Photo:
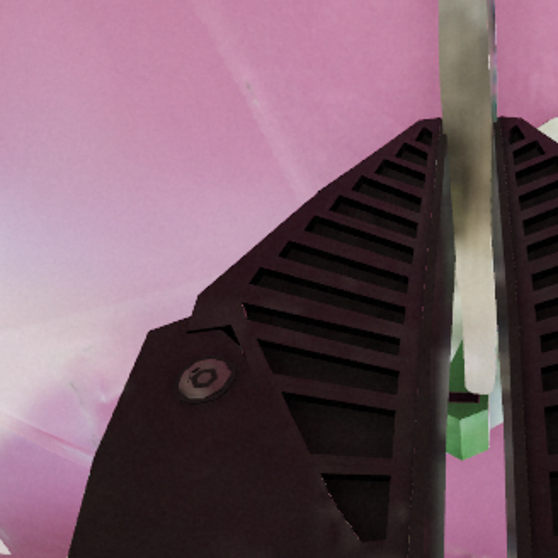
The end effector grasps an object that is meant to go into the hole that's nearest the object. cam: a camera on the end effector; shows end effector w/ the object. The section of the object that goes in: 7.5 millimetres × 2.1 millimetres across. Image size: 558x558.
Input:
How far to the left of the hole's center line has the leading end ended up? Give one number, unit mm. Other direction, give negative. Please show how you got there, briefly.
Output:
Leading end at (479, 390), hole at (462, 397)
Gap along the axis ≈ 9.6 mm
Pushed straight in, it lands at (480, 415)
Its miss has a component of 17.5 px right
Scale that way ≈ 3.67 px/mm
Offset = 17.5 / 3.67 = 4.8 mm
=> -4.8
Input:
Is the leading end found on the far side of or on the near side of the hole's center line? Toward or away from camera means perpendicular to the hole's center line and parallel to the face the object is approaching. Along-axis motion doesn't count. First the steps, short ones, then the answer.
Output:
Leading end at (479, 390), hole at (462, 397)
Gap along the axis ≈ 9.6 mm
Pushed straight in, it lands at (480, 415)
Its miss has a component of 19.3 px to the near side
Scale that way ≈ 2.72 px/mm
Offset = 19.3 / 2.72 = 7.1 mm
=> Near side
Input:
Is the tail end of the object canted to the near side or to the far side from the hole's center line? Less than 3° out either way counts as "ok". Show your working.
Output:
If it were straight, the object would be seen about 44° from end-on
It's seen about 29° from end-on
Its tail end leans 44 - 29 = 15° to the near side, so its leading end points to the far side
=> Near side
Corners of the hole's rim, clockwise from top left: (446, 392), (478, 392), (478, 402), (445, 401)
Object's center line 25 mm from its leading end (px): (478, 335)
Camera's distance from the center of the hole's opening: 16.0 cm
